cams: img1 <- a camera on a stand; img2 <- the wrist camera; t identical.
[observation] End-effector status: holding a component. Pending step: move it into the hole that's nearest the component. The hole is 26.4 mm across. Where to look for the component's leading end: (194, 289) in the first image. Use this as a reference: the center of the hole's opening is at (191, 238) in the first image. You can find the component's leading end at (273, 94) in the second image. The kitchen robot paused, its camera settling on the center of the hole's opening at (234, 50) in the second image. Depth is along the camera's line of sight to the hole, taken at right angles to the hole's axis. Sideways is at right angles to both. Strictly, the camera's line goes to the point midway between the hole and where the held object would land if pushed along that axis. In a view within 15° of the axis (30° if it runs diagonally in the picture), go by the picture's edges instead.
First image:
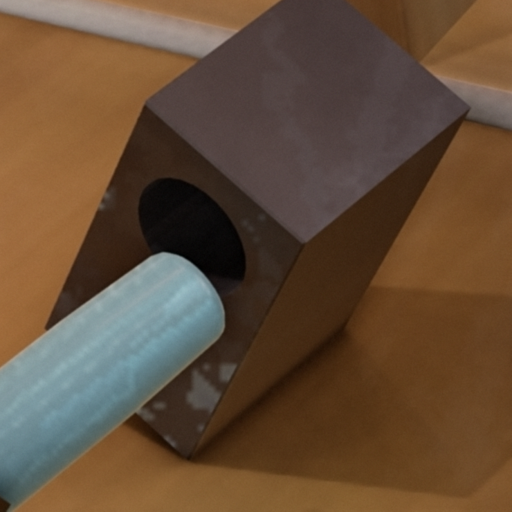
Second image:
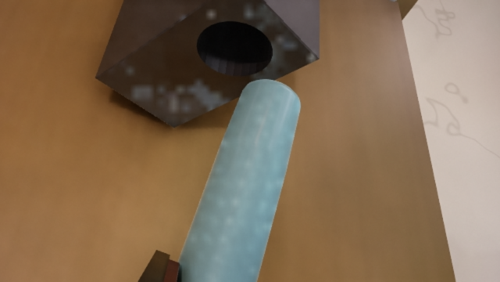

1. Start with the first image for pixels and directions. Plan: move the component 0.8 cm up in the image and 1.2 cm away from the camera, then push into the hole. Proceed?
No. Tilt the component's rear end 12 deg towards the camera, pivoting on its leading end. Then make that move, and push it straight in.
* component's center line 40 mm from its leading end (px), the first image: (37, 414)
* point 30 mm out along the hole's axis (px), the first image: (90, 317)
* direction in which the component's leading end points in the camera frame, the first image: [0.73, -0.55, 0.41]
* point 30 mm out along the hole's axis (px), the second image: (224, 121)
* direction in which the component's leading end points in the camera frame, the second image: [0.28, -0.85, 0.44]
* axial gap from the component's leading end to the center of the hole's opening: 1.6 cm
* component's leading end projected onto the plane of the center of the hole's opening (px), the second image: (276, 57)
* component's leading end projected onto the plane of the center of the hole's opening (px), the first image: (248, 246)
